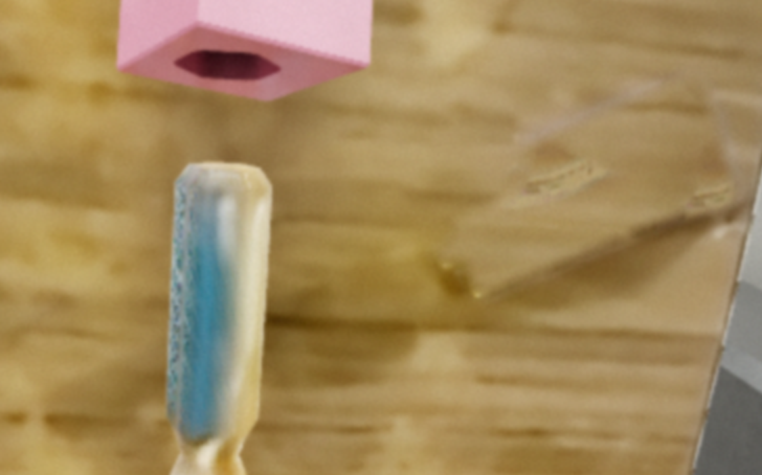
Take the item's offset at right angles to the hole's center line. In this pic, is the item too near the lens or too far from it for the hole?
Too near
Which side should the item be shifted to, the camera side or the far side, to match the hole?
The far side, 4 mm.
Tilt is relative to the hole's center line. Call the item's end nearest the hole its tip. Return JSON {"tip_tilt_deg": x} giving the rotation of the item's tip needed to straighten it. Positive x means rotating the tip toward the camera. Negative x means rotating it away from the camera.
{"tip_tilt_deg": -15}
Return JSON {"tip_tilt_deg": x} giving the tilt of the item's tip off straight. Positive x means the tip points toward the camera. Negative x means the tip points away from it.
{"tip_tilt_deg": 15}
